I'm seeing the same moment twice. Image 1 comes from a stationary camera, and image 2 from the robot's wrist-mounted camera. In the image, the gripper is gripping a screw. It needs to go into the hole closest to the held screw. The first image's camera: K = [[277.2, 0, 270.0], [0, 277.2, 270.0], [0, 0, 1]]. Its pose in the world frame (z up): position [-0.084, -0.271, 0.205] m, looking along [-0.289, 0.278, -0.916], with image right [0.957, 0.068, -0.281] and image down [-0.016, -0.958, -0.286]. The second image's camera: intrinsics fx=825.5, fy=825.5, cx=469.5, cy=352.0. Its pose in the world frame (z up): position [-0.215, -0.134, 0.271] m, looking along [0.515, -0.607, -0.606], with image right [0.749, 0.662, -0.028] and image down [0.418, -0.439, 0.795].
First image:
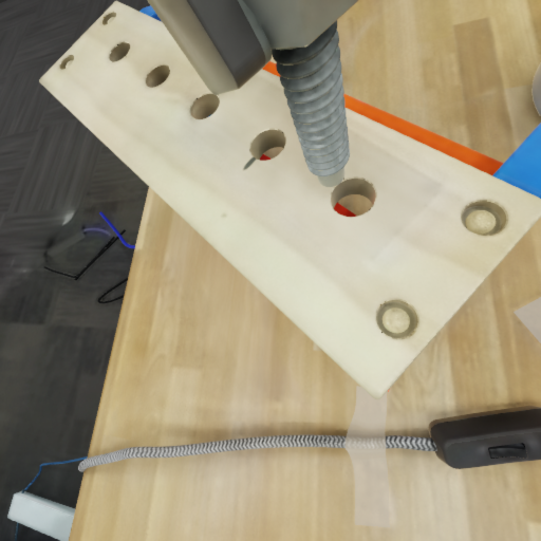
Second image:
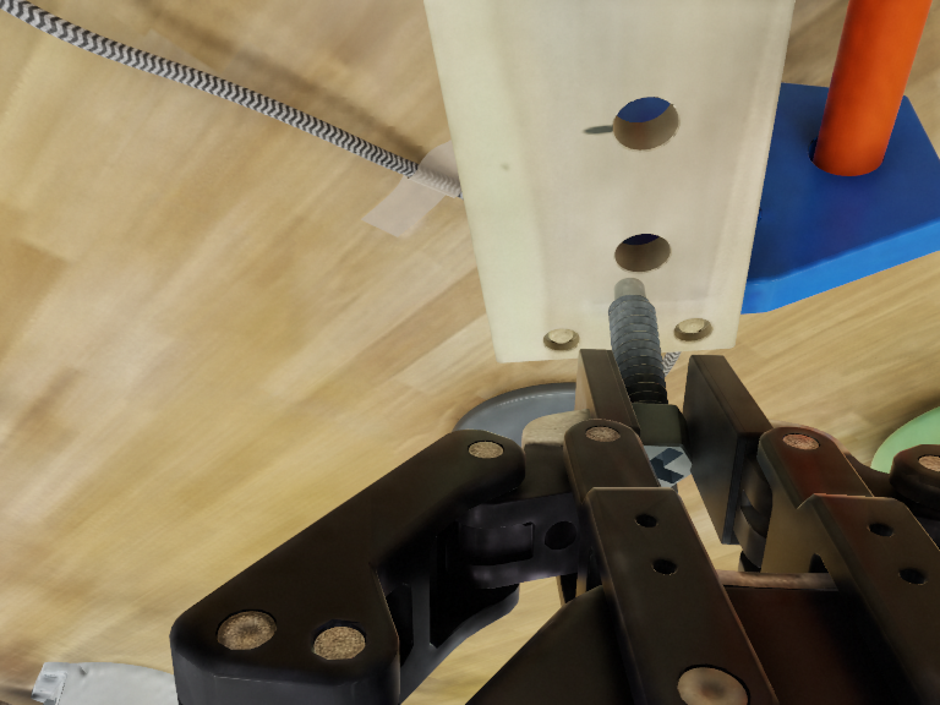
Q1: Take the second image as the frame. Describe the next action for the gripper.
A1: Tilt the screw's rear end 3 degrees away from the camera, pivoting on its leading end. Move the screw 4.3 mm right and 3.9 mm away from the camera. Then slide it straight in.
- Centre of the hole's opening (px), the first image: [352, 196]
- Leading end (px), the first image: [331, 176]
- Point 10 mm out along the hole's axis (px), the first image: [352, 178]
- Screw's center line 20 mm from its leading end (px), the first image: [320, 120]
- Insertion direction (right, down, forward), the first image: [0.28, 0.29, 0.92]
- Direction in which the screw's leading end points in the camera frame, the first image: [0.32, 0.31, 0.89]
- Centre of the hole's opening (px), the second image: [642, 254]
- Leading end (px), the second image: [628, 287]
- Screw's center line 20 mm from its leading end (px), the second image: [636, 350]
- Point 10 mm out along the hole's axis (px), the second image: [646, 283]
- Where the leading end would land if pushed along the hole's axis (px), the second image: [624, 246]
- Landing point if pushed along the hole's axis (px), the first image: [334, 202]

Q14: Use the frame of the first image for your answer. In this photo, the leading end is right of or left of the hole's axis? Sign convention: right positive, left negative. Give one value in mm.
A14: -5.7

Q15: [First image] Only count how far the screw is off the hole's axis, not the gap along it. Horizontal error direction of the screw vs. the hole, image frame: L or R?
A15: L

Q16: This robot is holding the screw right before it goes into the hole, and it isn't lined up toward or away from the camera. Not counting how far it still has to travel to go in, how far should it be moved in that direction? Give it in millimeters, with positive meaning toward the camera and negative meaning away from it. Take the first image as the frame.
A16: -1.1 mm
